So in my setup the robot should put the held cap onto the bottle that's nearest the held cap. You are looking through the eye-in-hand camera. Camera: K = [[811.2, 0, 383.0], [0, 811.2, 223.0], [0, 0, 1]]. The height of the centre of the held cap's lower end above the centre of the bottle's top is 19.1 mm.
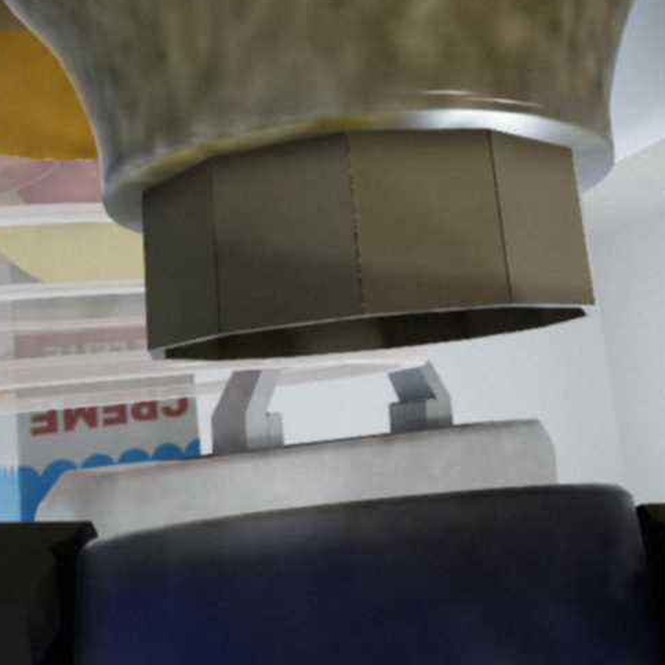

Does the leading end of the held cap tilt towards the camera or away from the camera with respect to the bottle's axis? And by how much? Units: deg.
Away, 10°

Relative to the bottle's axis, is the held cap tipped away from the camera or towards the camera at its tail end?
Towards

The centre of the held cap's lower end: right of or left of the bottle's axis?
Left

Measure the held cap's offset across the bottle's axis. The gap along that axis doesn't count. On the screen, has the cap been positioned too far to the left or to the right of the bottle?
It has been positioned too far to the left.

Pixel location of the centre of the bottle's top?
(376,337)

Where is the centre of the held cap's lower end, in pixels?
(360,517)

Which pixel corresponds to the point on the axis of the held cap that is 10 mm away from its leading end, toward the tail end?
(368,619)

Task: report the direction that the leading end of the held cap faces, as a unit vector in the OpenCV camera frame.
[-0.10, -0.92, 0.38]

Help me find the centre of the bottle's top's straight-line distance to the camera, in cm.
9.3 cm

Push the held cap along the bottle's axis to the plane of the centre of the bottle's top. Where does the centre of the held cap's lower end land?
(344,340)

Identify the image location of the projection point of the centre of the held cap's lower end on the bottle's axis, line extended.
(393,513)

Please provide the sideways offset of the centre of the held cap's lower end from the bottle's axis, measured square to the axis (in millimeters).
3.7 mm
